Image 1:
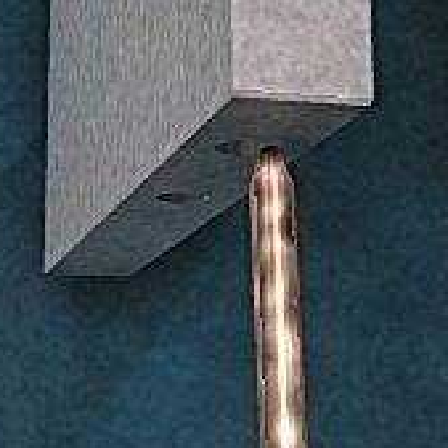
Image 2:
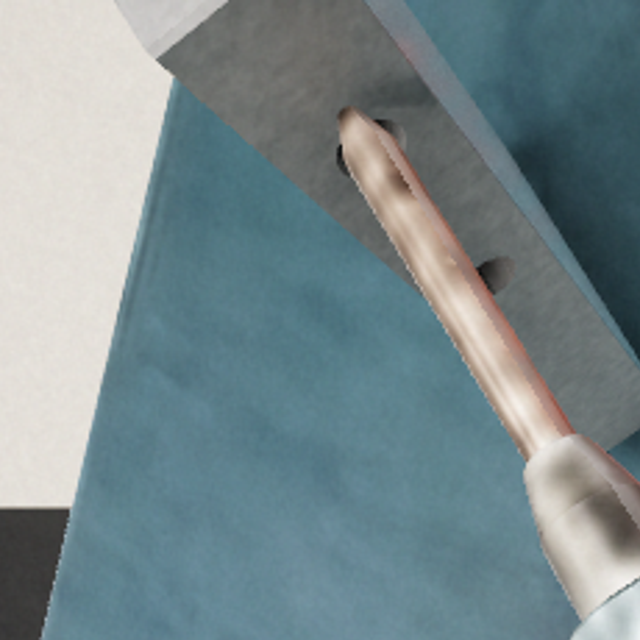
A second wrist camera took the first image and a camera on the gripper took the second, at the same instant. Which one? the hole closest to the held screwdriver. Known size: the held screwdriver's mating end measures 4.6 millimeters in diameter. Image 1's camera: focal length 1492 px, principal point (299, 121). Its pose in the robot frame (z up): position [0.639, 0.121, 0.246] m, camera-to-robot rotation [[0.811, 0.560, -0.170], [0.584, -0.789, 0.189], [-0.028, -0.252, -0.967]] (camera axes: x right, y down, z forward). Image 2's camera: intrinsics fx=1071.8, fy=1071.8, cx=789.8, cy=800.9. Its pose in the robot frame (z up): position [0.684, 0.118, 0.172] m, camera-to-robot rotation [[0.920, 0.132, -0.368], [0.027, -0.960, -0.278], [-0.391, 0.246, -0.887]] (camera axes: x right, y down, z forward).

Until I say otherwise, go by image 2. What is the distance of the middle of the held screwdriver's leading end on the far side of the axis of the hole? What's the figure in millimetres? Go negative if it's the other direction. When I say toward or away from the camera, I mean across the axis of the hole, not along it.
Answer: -6.9
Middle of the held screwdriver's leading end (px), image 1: (269, 149)
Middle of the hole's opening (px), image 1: (243, 148)
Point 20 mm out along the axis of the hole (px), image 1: (245, 332)
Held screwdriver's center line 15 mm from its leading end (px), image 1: (276, 289)
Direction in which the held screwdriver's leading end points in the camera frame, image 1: [-0.05, -0.94, 0.34]
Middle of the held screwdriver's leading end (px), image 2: (349, 117)
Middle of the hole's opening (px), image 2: (371, 150)
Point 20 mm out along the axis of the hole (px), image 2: (492, 343)
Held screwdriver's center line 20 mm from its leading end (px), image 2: (470, 315)
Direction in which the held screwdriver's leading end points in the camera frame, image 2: [-0.52, -0.85, 0.09]
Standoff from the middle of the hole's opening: 1.7 mm
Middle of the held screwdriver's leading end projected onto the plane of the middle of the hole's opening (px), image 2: (338, 99)
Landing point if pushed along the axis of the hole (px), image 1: (269, 133)
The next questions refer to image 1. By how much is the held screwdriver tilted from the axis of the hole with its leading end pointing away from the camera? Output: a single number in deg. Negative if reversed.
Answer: +5
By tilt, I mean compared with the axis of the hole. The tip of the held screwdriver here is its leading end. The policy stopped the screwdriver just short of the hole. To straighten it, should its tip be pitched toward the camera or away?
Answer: Its tip should be pitched toward the camera.
